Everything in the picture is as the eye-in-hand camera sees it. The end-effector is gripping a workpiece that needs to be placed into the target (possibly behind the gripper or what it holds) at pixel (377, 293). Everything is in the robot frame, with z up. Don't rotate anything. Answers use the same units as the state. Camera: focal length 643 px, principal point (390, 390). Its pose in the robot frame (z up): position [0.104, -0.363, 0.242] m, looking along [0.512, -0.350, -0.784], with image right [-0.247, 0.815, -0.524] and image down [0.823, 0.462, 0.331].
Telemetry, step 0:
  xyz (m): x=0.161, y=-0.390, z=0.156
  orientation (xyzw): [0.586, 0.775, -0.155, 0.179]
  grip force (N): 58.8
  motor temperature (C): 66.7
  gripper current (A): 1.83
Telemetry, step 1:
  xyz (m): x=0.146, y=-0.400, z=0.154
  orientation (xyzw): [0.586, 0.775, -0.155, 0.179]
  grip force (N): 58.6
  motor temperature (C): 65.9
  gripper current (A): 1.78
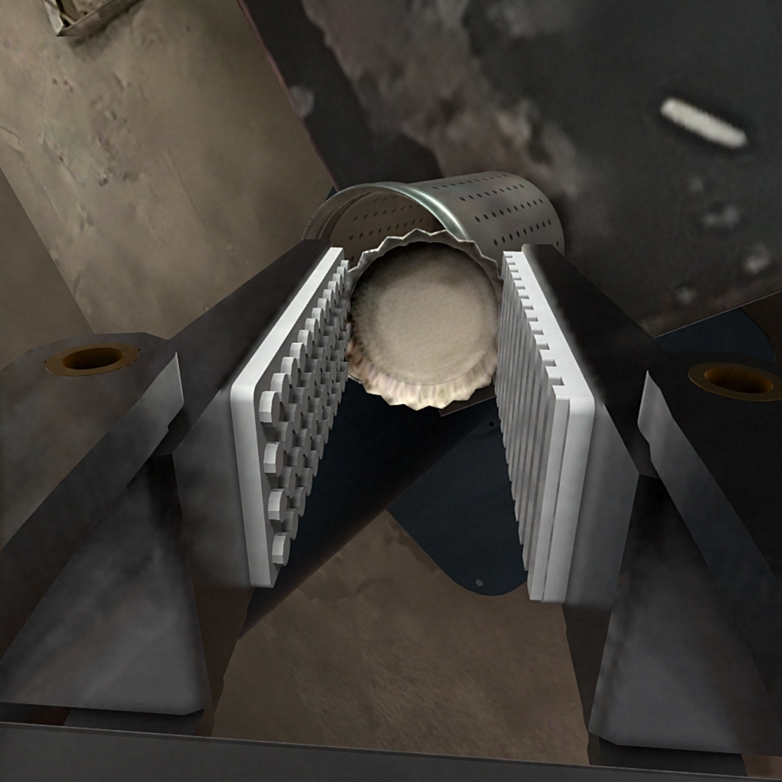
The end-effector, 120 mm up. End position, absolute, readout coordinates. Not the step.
x=0.146, y=-0.400, z=0.274
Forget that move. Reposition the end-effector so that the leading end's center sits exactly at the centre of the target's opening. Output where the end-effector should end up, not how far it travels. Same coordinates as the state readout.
x=0.149, y=-0.412, z=0.149
